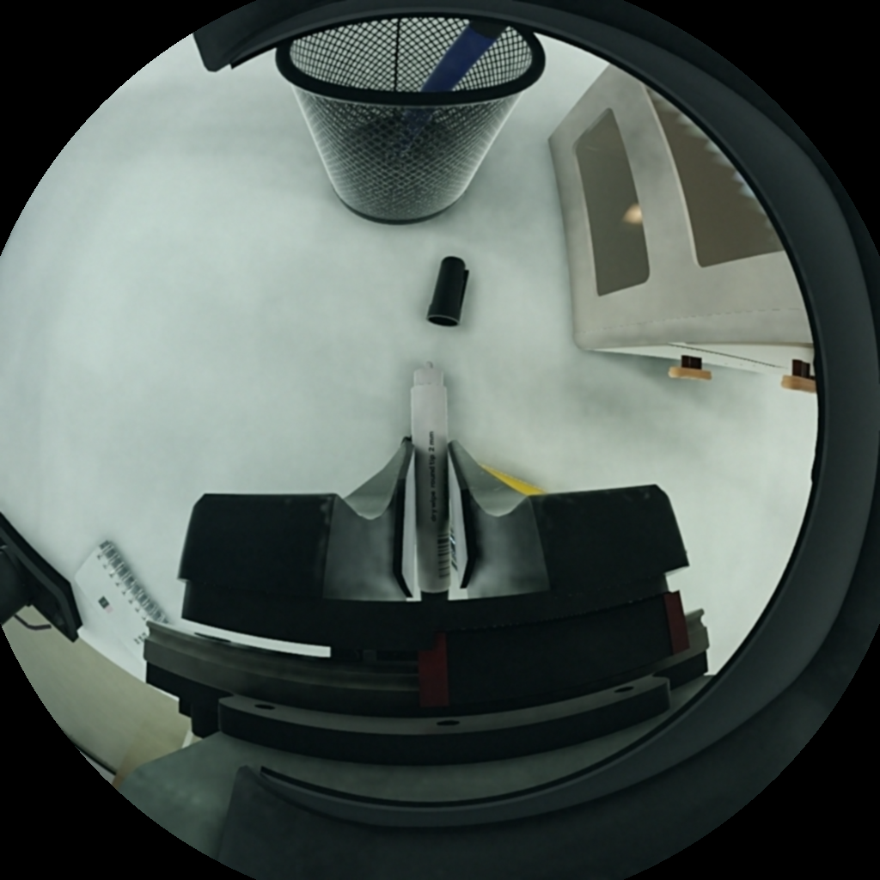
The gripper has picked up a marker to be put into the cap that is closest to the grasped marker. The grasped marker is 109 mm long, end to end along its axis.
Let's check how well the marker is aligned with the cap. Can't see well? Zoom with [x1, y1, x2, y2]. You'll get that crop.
[350, 290, 530, 470]
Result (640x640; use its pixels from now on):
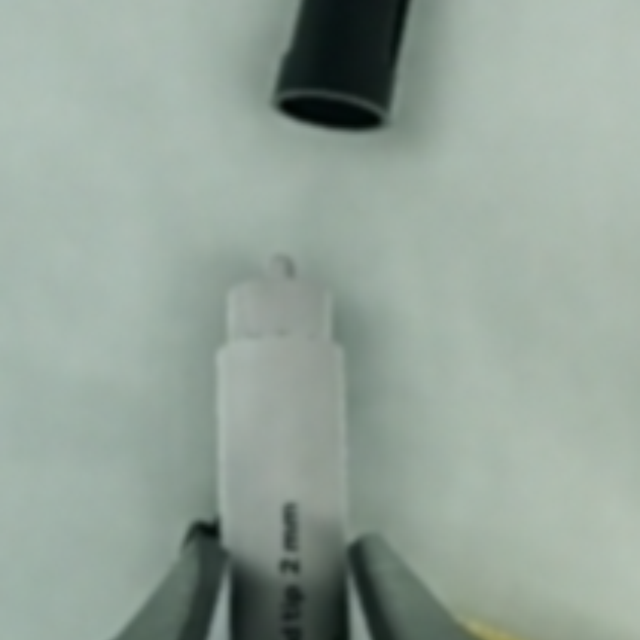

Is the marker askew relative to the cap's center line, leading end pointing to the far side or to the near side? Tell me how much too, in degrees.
10° to the far side

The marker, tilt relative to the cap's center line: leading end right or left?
left

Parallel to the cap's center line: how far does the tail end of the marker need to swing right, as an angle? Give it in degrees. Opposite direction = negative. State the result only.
-10

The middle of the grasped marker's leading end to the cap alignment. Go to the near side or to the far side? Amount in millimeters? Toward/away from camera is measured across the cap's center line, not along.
1 mm to the far side

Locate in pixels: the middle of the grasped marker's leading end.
(280, 254)

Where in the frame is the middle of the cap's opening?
(330, 112)

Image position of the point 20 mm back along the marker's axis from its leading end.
(283, 405)

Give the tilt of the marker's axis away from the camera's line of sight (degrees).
70

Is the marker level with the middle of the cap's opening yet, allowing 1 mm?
no

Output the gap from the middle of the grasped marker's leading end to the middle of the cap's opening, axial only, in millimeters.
21

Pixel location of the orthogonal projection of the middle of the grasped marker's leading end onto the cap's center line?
(305, 260)

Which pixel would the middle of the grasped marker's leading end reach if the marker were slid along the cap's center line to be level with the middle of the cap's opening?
(306, 105)

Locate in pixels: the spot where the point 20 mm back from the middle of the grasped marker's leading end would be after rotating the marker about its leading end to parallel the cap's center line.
(254, 406)

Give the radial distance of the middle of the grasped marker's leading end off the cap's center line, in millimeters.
4
